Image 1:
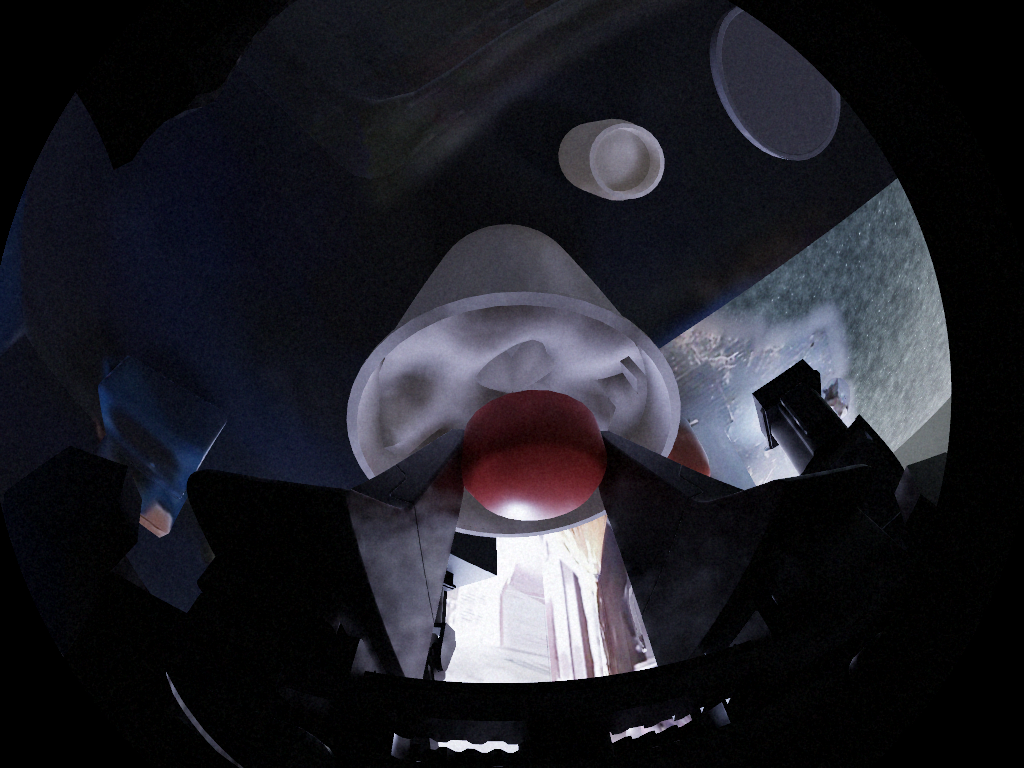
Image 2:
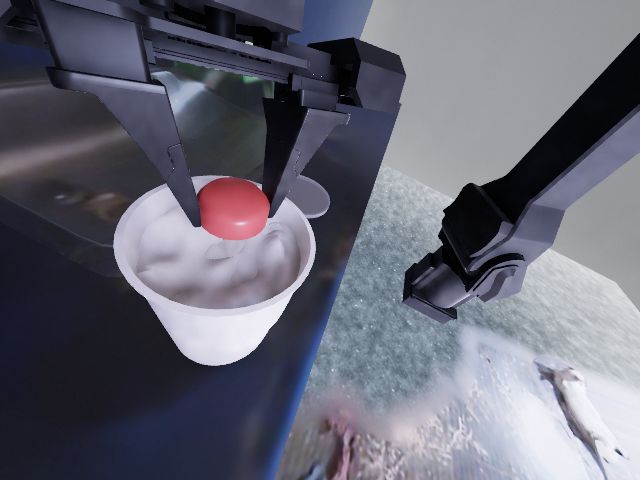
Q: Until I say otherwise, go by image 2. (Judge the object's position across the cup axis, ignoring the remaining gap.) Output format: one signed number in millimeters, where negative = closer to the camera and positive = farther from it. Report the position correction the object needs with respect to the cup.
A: -9.8
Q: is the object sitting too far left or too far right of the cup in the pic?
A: too far right
